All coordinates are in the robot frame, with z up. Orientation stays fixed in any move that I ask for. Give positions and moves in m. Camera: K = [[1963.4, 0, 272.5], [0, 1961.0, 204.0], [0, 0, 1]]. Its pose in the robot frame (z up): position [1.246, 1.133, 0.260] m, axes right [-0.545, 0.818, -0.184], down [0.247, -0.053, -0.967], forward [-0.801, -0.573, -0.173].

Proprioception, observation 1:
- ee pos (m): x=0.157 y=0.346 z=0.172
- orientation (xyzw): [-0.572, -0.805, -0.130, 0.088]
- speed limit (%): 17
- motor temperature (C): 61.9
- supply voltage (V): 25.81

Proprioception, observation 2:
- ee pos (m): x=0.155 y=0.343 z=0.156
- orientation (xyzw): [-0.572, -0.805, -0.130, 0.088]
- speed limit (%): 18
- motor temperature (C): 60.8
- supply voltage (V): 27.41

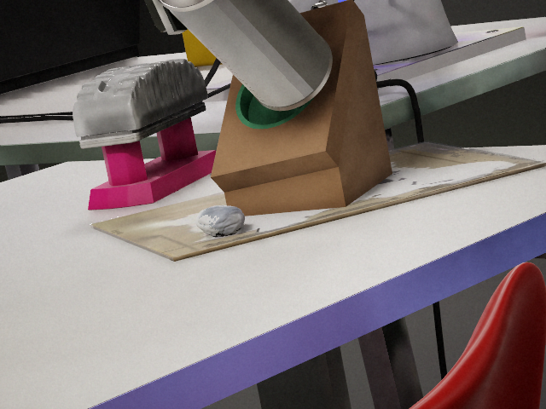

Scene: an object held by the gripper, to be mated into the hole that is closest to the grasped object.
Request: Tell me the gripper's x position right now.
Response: 0.155 m

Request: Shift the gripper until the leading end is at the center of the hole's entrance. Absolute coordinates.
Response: x=0.145 y=0.322 z=0.143

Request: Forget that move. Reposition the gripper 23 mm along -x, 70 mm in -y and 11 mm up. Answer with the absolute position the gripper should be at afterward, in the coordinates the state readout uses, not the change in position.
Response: x=0.132 y=0.273 z=0.167

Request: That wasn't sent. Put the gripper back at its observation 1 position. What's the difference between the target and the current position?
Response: x=0.002 y=0.003 z=0.016
